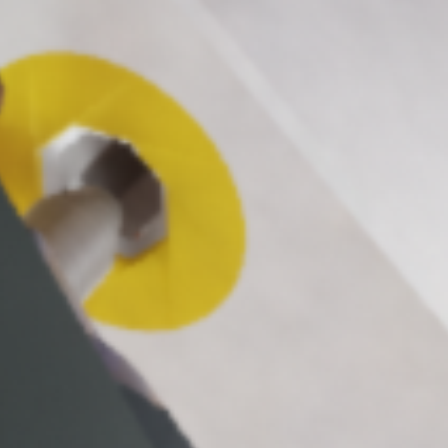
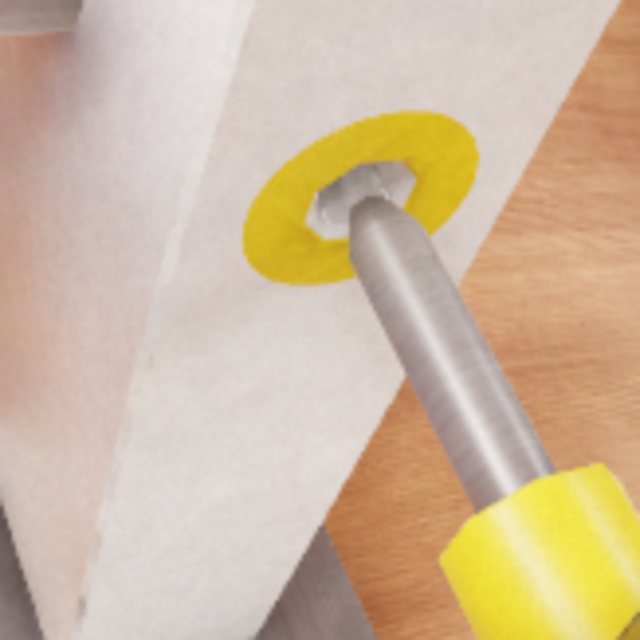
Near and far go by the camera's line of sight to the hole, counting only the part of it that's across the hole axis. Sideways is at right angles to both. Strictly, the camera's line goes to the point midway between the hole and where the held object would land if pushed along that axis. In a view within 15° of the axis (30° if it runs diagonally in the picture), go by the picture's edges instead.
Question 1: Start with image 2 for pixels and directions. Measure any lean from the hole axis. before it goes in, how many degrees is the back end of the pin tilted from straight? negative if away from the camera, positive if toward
+2°
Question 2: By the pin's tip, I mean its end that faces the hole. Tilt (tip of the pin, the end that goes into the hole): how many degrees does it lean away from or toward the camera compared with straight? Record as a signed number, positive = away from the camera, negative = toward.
2°
